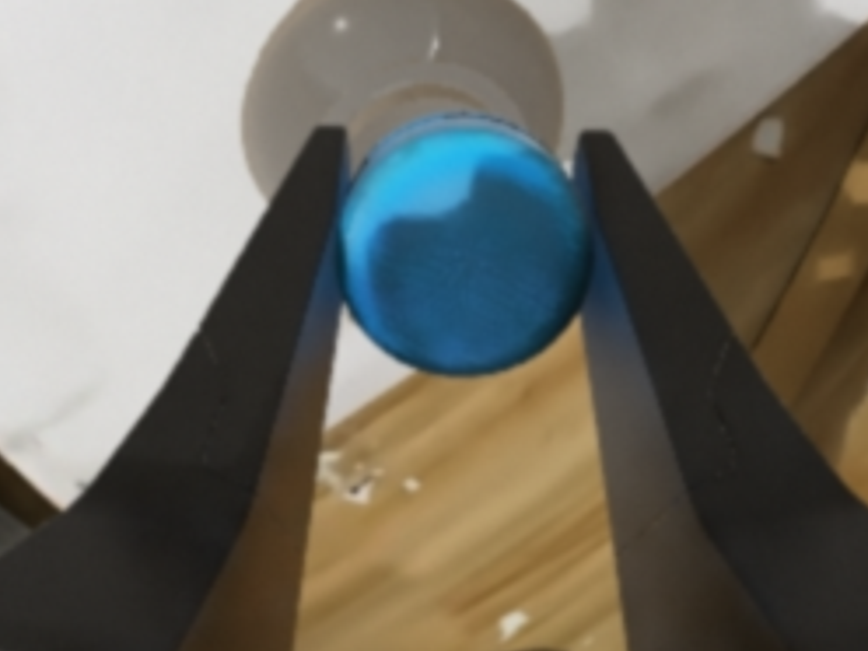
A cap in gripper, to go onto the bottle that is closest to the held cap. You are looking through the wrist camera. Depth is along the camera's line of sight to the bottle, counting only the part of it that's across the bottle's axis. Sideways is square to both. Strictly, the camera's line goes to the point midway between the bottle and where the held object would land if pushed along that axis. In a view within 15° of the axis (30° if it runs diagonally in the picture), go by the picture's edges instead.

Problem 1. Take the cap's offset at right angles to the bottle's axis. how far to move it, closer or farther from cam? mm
closer, 4.7 mm

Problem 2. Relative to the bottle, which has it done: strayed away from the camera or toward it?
away

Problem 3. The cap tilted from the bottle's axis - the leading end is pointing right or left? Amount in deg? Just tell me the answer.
Right, 3.6°

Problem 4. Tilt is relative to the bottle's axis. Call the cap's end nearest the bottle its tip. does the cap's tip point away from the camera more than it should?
yes

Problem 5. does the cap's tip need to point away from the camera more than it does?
no
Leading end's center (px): x=461, y=229
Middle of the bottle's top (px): x=430, y=188
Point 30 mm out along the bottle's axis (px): x=470, y=276
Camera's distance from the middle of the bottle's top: 12.5 cm
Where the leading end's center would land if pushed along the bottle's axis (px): x=452, y=211
